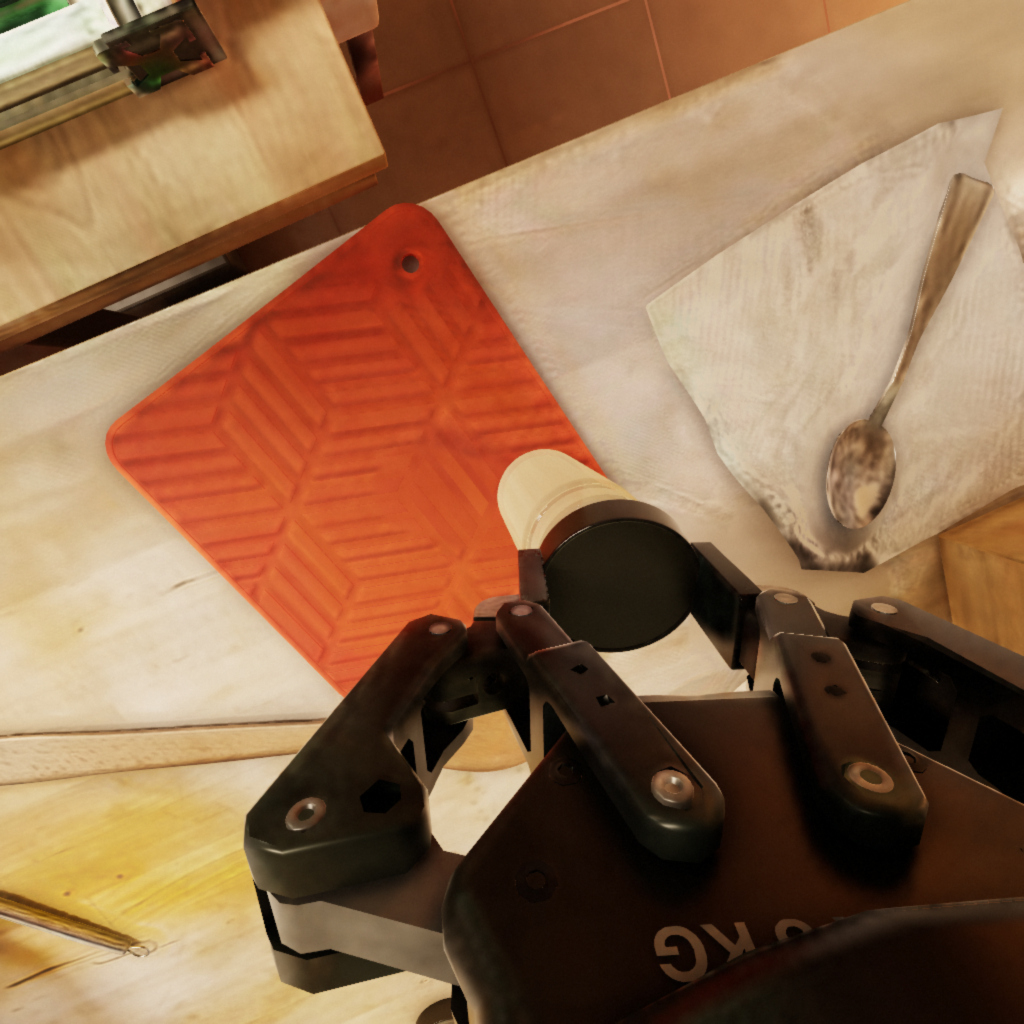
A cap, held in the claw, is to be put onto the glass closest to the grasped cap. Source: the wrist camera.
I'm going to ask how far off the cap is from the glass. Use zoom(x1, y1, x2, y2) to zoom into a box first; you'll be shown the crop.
zoom(450, 440, 680, 670)
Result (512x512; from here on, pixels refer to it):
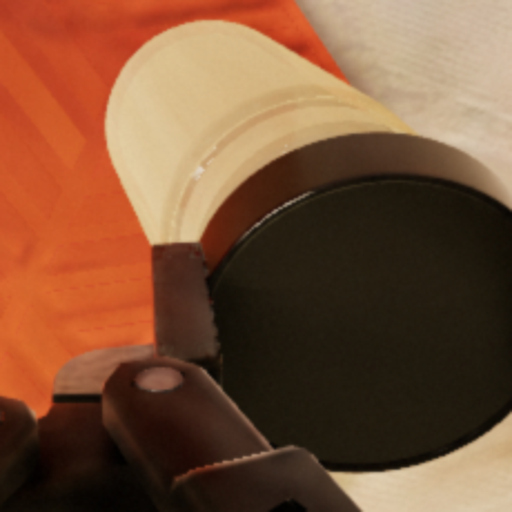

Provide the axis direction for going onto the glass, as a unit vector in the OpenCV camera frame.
[-0.14, -0.25, 0.96]

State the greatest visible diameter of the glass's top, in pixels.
300 px

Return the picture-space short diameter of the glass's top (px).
271 px

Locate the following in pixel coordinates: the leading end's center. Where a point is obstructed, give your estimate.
(360, 285)

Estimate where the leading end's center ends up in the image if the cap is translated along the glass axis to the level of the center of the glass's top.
(343, 267)

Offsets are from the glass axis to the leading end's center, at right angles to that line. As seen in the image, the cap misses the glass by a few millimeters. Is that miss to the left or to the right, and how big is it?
To the right, 1 mm

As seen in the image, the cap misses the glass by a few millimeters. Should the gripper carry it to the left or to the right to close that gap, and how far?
To the left, 1 mm

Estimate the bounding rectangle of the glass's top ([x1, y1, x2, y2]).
[190, 120, 481, 404]

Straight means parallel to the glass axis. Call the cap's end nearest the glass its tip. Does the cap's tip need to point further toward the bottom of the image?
Yes

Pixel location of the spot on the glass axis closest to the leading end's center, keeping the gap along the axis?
(354, 284)

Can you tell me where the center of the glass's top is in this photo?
(338, 266)

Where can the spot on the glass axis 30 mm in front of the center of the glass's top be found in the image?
(411, 347)

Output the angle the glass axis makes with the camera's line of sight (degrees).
26°

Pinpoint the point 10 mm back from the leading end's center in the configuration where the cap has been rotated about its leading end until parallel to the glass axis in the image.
(384, 311)

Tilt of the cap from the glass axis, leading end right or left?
right

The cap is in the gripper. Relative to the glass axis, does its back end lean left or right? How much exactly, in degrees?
left, 6°
